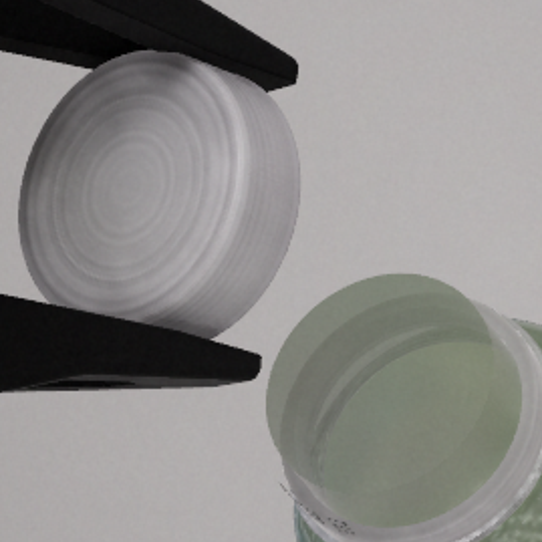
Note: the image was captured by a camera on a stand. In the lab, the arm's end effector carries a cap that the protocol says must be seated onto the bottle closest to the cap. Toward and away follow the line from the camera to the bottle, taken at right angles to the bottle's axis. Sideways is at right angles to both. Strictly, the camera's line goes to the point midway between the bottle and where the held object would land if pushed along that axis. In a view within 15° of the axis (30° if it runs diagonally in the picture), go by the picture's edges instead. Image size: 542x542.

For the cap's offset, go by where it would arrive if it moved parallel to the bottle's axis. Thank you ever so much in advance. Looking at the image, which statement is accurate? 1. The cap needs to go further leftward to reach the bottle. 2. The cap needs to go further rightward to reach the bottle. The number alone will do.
2
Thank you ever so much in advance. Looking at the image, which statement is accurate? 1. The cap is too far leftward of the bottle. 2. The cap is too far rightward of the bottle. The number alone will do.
1
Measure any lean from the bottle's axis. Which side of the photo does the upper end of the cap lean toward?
The left.
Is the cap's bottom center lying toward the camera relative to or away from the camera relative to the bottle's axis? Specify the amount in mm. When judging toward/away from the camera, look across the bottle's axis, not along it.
away, 23.2 mm
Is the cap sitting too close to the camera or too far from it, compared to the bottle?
Too far
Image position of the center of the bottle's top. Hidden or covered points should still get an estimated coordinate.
[378, 382]
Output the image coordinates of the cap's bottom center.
[184, 210]
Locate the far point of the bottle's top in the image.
[313, 306]
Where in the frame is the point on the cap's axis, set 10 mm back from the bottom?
[139, 192]
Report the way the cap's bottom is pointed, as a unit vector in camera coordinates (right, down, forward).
[0.56, 0.23, 0.80]
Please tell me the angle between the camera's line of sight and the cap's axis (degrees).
42°
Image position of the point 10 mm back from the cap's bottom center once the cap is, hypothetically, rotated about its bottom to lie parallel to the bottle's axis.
[155, 176]
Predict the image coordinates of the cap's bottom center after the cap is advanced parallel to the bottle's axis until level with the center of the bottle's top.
[265, 303]
